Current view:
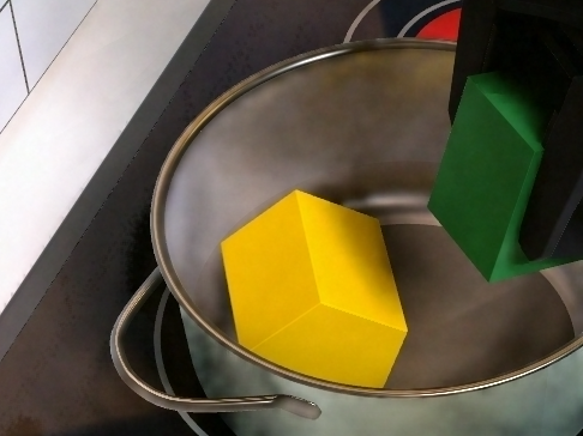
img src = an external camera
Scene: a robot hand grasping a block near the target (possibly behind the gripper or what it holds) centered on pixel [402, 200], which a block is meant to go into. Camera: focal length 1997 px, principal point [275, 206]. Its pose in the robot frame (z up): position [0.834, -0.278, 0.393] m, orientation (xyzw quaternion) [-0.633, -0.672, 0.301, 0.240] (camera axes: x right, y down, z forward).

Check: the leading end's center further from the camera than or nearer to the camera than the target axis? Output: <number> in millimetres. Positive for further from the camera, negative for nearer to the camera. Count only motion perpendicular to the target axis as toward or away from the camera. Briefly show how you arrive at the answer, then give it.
Leading end at [525, 228], target at [402, 200]
Gap along the axis ≈ 11.7 mm
Pushed straight in, it lands at [524, 264]
Its miss has a component of 62.3 px nearer to the camera
Scale that way ≈ 3.05 px/mm
Offset = 62.3 / 3.05 = 20.4 mm
So: -20.4
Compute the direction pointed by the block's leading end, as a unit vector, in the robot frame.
[0.10, -0.24, -0.97]
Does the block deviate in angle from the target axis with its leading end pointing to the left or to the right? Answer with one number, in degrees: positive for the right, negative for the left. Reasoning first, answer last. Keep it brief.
Leading end at [525, 228]
10 mm back along its center line: [537, 195]
If it were straight, that would be at [527, 196]
The difference has a component of 10.8 px to the right
At about 4.53 px/mm, that's 10.8 / 4.53 = 2.4 mm
Its top leans asin(2.4 / 10) = 14° that way, so its leading end points to the left
So: -14
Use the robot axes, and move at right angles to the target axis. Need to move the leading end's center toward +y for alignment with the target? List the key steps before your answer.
Move to the right ≈ -28.5 mm, along [-0.01, 1.00, 0.00]
Move further from the camera ≈ 20.4 mm, along [-1.00, -0.01, 0.00]
y: -28.5 × 1.0 + 20.4 × -0.01 = -28.7 mm
So: No
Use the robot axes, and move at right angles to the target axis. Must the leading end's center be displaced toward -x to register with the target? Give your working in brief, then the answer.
Move to the right ≈ -28.5 mm, along [-0.01, 1.00, 0.00]
Move further from the camera ≈ 20.4 mm, along [-1.00, -0.01, 0.00]
x: -28.5 × -0.01 + 20.4 × -1.0 = -20.1 mm
So: Yes
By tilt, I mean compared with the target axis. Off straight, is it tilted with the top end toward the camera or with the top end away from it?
Top away
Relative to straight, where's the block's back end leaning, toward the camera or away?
It's leaning away from the camera.
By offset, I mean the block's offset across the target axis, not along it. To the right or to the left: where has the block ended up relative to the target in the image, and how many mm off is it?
To the right, 28.5 mm
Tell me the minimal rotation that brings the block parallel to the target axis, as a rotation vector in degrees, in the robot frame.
[14, 6, 0]
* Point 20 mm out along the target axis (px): [401, 139]
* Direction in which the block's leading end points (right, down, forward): [-0.19, 0.75, 0.63]
